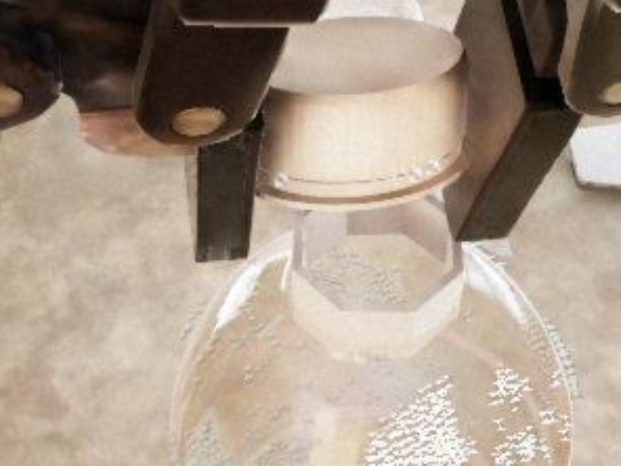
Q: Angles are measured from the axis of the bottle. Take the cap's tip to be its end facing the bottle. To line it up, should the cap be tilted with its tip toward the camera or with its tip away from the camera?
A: Tilt it 23.4° with its tip away from the camera.

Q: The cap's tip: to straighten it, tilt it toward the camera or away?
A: Away, by 23.4°.

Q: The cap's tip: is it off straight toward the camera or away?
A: Toward, by 23.4°.

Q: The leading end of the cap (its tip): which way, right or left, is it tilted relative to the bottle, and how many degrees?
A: Right, 4.4°

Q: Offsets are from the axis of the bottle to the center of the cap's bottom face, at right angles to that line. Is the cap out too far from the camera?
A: No

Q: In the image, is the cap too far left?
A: Yes

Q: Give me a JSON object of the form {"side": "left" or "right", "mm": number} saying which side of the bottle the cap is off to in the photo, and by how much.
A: {"side": "left", "mm": 3.7}
